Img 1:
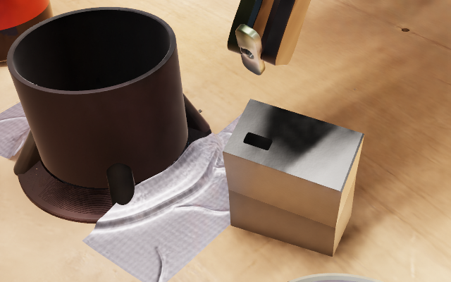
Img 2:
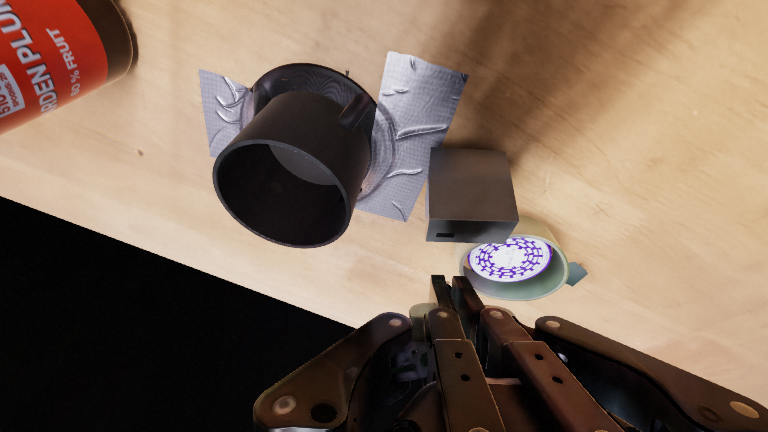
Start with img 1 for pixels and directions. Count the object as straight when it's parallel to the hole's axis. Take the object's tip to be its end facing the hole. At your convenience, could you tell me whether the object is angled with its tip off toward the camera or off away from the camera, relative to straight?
Away
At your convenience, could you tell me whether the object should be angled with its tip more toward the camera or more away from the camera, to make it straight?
Toward
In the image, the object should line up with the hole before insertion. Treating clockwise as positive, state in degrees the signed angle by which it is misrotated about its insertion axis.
+14°
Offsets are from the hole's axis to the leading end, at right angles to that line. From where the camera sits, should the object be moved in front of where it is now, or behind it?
in front
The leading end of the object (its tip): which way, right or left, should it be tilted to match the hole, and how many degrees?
Left, 4°
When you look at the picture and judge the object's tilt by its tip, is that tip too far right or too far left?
The tip is too far right.
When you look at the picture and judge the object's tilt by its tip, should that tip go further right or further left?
The tip should go further left.
